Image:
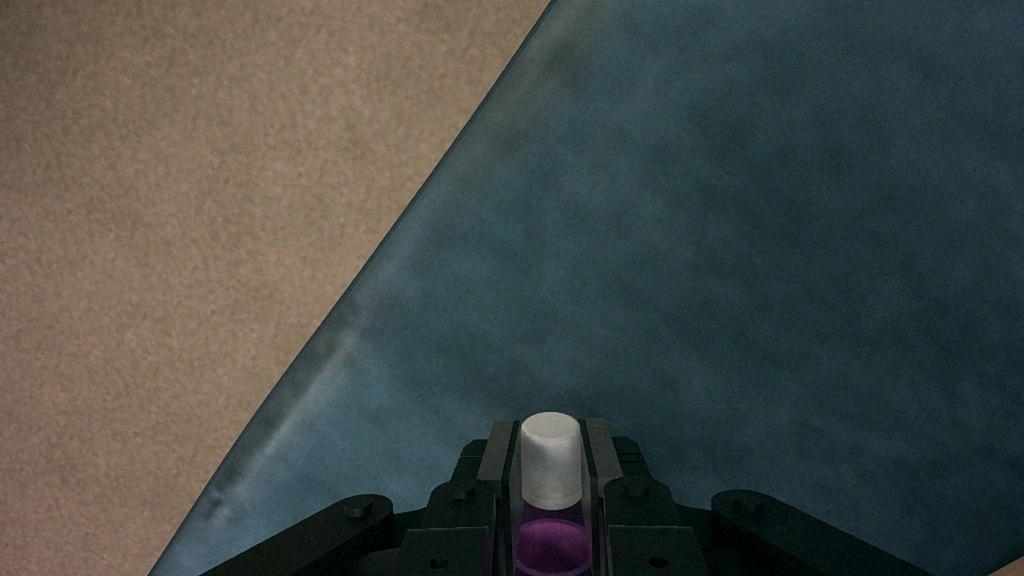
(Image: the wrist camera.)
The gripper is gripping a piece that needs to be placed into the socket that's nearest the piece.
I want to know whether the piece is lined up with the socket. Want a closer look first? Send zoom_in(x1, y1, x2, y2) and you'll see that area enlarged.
zoom_in(470, 356, 690, 576)
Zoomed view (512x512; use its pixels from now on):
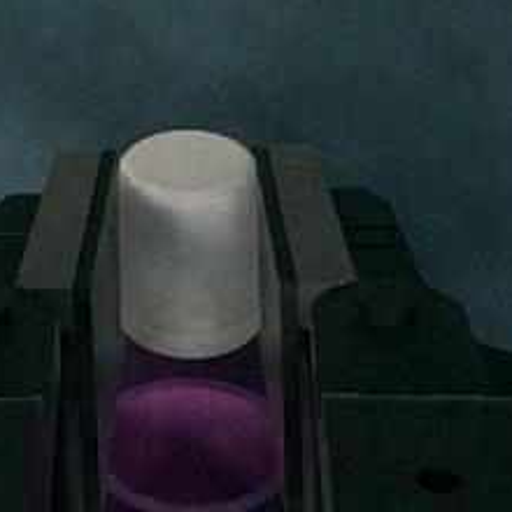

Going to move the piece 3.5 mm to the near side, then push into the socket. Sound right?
Not yet. Tilt the piece's back end 5.5° to the far side, pivoting on its leading end. Then make that move, and push it straight in.
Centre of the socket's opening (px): (191, 442)
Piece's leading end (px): (190, 310)
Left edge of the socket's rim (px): (99, 440)
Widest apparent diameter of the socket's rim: 184 px
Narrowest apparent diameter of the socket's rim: 117 px
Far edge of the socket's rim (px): (190, 387)
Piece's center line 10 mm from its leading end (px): (189, 231)
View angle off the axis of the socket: 54.1°
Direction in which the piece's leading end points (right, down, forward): [0.03, 0.95, 0.30]
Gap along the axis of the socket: 13.9 mm
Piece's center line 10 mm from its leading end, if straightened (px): (189, 227)
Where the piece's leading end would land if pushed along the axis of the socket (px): (191, 422)
